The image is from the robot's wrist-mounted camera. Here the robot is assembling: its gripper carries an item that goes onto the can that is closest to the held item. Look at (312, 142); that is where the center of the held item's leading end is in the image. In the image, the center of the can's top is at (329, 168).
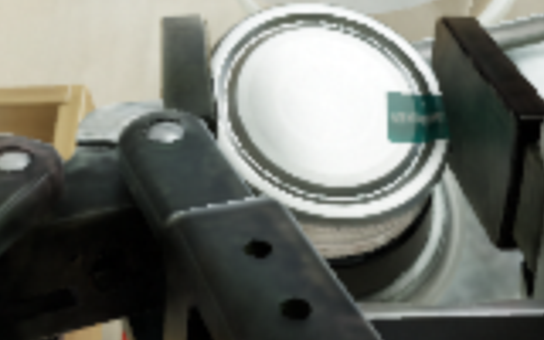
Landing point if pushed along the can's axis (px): (313, 171)

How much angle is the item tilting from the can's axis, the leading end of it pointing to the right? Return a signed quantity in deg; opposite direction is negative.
-12

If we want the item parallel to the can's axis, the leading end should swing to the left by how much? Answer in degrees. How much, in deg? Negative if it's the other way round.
-12
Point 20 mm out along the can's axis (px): (327, 105)
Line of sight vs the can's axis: 31°

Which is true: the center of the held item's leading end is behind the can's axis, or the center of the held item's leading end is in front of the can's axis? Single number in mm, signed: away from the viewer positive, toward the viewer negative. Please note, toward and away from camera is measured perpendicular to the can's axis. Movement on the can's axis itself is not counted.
-0.6
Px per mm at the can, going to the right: 5.5
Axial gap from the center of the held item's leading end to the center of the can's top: 9.5 mm
